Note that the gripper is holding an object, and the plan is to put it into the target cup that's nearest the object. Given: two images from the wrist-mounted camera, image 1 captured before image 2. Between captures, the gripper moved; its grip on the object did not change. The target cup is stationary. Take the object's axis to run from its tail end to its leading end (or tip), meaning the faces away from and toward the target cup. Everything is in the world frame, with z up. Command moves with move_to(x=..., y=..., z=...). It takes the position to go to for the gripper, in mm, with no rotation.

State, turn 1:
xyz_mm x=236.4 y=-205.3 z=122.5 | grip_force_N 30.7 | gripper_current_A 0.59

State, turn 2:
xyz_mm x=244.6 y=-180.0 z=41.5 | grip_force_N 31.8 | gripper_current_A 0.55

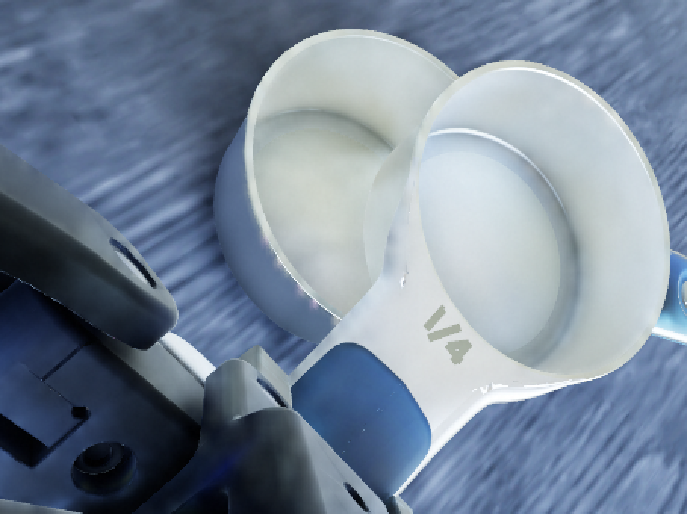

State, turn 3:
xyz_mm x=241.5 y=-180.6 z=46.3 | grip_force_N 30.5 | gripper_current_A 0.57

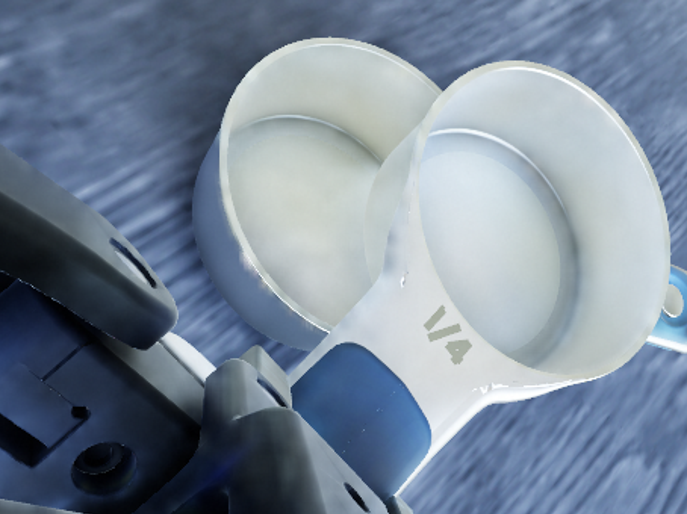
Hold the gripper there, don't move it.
move_to(x=241.5, y=-180.6, z=46.3)
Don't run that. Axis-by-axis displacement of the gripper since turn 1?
x=5.1 y=24.7 z=-76.2
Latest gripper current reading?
0.57 A
